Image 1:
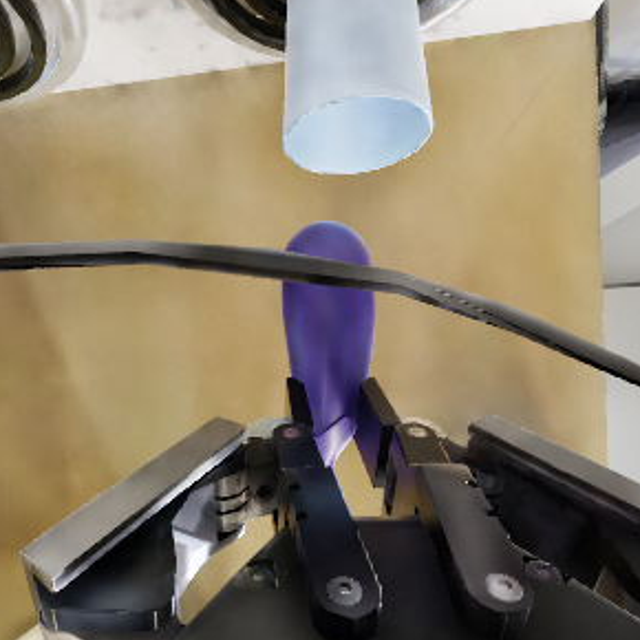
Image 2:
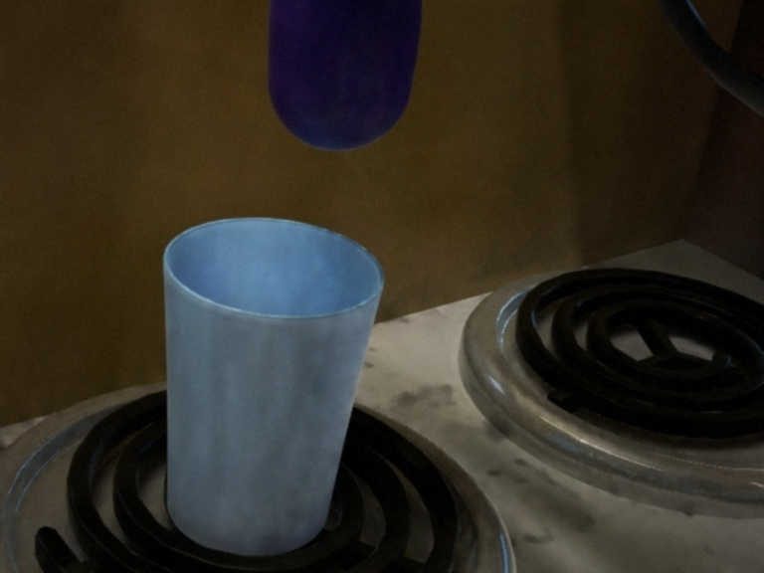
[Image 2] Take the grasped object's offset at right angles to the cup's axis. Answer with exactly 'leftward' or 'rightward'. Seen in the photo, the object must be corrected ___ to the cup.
leftward
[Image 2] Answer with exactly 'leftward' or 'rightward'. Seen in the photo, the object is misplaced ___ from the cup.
rightward
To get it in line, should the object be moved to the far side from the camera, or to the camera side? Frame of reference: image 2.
To the camera side, 7.1 mm.
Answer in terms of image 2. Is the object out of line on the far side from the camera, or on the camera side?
On the far side from the camera, 7.1 mm.
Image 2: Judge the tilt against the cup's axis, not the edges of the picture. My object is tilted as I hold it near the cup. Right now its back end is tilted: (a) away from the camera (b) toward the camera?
a
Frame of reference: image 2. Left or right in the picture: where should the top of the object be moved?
Right
